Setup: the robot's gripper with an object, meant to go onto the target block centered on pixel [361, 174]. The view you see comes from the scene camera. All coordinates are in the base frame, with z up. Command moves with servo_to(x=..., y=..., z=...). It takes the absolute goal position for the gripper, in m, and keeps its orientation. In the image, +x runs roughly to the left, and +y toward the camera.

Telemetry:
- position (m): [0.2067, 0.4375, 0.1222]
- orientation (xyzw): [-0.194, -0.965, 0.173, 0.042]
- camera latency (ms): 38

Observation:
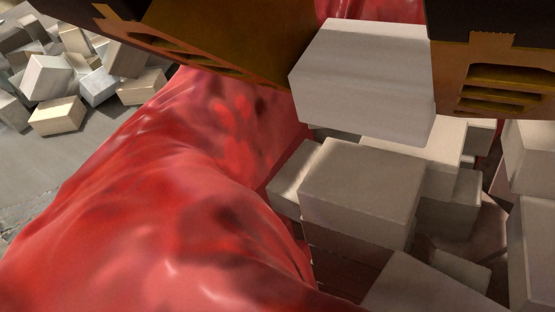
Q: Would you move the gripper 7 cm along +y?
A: servo_to(x=0.2067, y=0.5075, z=0.1222)
